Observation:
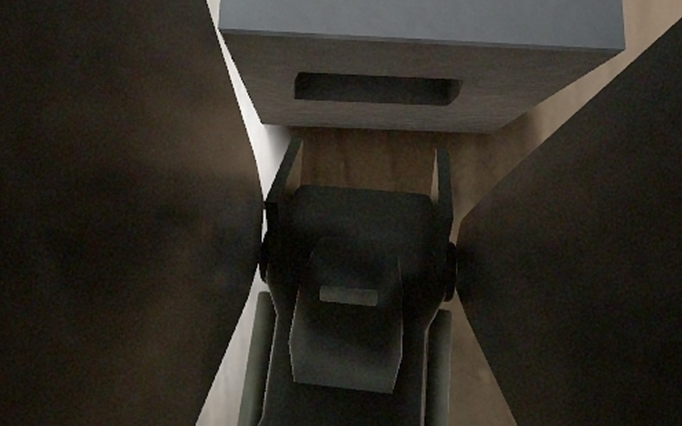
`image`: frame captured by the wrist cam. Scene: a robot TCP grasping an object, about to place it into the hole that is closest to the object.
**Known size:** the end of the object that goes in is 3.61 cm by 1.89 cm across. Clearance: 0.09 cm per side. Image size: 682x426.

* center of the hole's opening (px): (376, 90)
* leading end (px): (368, 142)
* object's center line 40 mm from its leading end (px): (346, 360)
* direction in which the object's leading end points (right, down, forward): [0.10, -0.94, 0.33]
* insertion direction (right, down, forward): [0.02, -0.98, 0.18]
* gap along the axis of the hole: 14.1 mm
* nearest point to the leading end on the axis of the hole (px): (375, 152)
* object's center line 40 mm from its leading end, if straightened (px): (364, 356)
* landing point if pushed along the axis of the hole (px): (369, 73)

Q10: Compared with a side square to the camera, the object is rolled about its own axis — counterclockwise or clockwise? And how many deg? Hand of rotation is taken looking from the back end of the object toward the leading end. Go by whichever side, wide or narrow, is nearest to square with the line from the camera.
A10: counterclockwise, 4.7 degrees

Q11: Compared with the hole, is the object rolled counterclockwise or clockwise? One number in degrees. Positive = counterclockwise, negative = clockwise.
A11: 9.1

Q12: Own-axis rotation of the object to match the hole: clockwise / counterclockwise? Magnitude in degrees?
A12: clockwise, 9.1 degrees

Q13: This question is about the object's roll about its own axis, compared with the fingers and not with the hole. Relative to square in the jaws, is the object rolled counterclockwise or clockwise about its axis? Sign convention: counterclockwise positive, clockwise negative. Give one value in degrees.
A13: 9.2

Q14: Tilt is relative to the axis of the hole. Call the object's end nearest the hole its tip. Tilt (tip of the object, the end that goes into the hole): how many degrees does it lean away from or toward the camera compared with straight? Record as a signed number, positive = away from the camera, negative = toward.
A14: 9.4°

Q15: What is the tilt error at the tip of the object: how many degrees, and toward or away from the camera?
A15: 9.4° away from the camera

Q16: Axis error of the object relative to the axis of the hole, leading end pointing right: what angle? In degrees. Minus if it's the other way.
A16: 4.3

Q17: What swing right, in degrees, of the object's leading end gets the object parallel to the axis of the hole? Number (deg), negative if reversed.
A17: -4.3

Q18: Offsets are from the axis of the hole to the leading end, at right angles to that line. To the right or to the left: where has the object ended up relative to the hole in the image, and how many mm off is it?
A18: To the left, 1.4 mm

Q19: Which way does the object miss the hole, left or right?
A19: left

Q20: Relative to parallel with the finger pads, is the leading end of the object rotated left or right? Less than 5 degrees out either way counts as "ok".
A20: ok

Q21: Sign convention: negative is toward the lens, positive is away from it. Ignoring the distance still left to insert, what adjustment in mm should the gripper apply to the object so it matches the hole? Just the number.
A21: 11.5

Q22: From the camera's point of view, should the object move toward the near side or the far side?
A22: Toward the far side.
